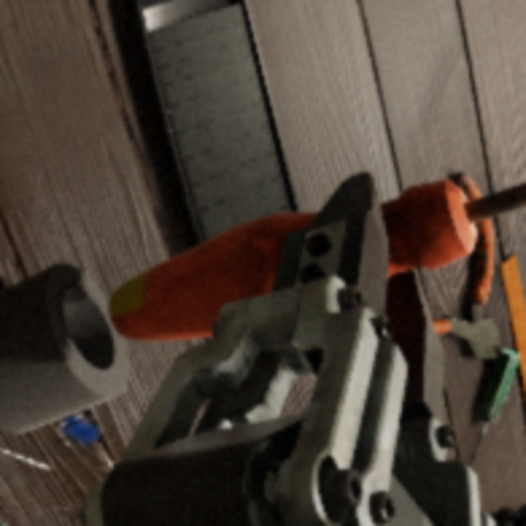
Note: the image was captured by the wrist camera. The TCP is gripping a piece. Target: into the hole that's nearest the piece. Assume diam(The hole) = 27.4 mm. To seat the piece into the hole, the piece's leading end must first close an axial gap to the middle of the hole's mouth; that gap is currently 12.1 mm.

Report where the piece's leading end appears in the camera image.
[119, 315]
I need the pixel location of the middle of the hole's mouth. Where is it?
[89, 328]
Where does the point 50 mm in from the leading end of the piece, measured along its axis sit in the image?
[260, 276]
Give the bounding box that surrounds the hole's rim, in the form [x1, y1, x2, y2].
[63, 288, 114, 370]
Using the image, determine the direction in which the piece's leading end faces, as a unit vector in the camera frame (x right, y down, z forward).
[-0.90, 0.34, 0.27]
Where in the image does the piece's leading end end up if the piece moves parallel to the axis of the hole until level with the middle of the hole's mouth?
[87, 329]
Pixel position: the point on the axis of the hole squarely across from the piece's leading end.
[121, 314]
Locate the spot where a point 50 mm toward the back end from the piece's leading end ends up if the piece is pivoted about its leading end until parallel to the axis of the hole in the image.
[263, 249]
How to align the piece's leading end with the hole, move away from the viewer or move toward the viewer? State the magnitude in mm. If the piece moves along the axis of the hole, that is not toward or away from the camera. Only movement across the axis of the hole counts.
away, 1.7 mm
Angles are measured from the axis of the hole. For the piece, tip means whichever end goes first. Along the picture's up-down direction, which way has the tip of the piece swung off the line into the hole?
Upward
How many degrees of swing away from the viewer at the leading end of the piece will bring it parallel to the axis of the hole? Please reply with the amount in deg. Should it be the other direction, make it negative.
-12
